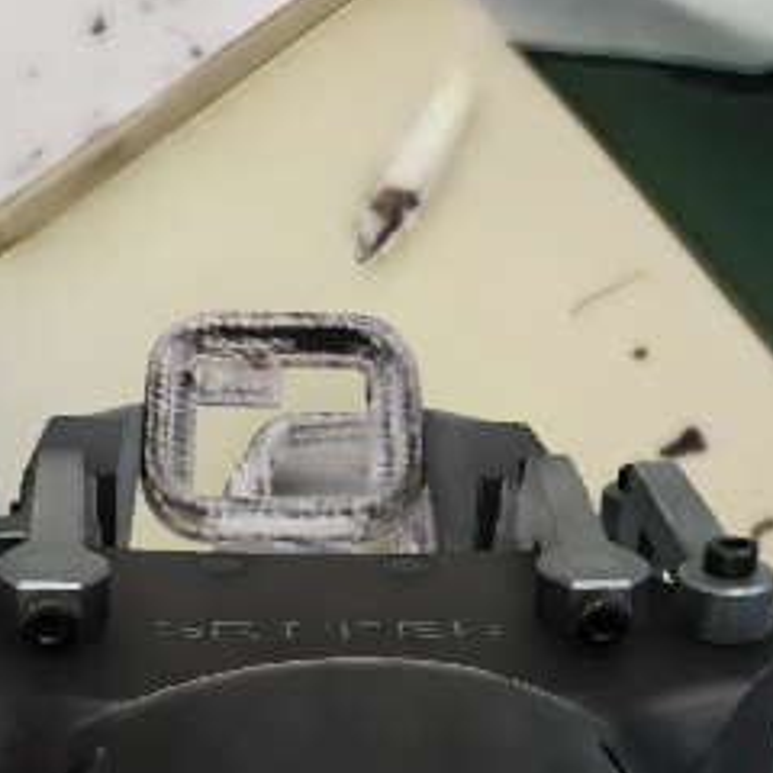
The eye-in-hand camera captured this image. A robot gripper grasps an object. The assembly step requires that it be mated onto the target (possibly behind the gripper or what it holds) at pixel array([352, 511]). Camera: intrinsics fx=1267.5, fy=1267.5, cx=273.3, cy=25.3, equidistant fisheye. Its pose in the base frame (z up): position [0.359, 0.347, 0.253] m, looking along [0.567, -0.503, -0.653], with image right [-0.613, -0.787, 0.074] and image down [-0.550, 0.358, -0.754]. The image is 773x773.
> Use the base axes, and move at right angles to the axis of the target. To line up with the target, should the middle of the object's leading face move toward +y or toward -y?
-y
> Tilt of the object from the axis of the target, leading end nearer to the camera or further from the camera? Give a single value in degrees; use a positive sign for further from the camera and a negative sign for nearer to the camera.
4
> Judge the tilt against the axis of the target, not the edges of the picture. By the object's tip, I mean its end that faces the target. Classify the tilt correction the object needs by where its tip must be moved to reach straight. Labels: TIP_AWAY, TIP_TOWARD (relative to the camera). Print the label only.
TIP_TOWARD
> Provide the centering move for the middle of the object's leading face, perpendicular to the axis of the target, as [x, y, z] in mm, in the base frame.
[-10.6, -12.1, 0.0]
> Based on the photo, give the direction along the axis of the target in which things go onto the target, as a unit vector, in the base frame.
[0.00, 0.00, -1.00]
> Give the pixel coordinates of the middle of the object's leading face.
(281, 439)
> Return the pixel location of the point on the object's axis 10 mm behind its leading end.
(284, 413)
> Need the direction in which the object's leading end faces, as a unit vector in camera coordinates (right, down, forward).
[-0.04, 0.71, 0.70]
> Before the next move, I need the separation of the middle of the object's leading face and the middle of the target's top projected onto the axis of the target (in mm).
27 mm
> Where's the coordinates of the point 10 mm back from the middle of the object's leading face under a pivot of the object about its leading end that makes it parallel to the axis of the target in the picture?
(286, 410)
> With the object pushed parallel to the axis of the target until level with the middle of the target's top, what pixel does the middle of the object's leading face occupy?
(271, 505)
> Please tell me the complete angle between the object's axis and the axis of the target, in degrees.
4 degrees
